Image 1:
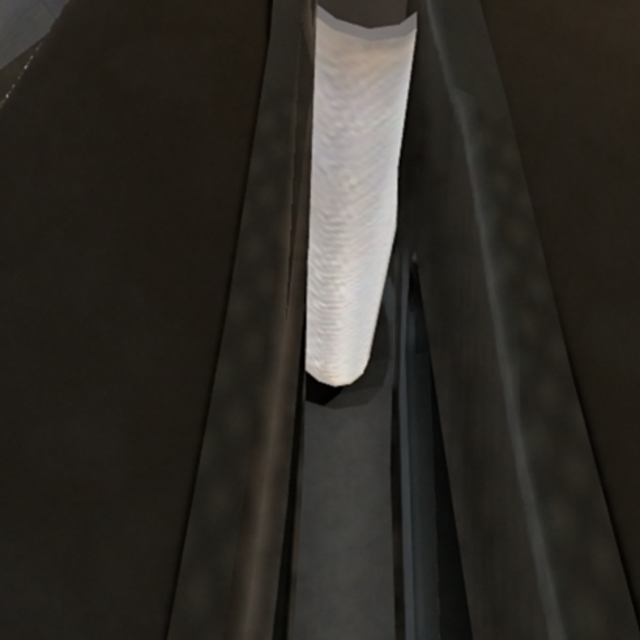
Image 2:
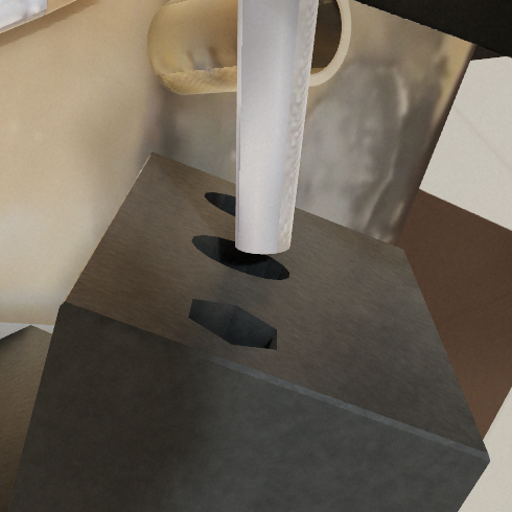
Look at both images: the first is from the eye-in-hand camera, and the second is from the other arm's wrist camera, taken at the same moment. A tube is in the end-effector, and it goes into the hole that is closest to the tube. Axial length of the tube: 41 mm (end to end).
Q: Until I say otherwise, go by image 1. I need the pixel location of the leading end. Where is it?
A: (328, 336)
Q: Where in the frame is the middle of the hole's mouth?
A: (329, 306)
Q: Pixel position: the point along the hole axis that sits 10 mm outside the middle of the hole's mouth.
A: (375, 287)
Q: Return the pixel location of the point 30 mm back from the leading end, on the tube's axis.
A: (344, 89)
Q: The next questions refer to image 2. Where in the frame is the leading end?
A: (262, 246)
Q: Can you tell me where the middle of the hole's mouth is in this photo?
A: (241, 257)
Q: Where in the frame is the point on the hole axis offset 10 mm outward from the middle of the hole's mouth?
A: (272, 173)
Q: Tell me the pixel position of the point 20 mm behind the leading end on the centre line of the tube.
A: (274, 56)
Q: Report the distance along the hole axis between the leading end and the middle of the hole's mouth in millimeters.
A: 2.3 mm
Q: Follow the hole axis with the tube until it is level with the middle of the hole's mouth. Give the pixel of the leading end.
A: (255, 265)
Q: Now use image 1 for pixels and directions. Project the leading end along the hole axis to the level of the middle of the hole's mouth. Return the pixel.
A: (318, 339)
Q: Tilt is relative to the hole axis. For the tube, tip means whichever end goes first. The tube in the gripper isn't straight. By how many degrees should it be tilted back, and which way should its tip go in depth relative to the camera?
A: 7.3°, tip toward the camera
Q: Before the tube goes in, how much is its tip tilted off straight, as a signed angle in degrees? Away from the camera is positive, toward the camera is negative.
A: +7.3°
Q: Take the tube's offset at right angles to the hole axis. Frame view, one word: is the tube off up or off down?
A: down
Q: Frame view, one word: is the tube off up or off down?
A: down
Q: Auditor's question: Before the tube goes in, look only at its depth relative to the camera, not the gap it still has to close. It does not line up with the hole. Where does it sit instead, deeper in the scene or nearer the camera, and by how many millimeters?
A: Nearer the camera, 1.3 mm
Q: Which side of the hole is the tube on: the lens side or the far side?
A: the lens side
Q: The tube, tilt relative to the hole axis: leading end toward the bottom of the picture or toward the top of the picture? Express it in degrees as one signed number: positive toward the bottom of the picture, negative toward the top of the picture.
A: 18.9
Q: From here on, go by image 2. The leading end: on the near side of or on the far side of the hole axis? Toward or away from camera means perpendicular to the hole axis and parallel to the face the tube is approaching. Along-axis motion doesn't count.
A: Near side
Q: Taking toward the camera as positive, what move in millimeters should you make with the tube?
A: -0.9 mm
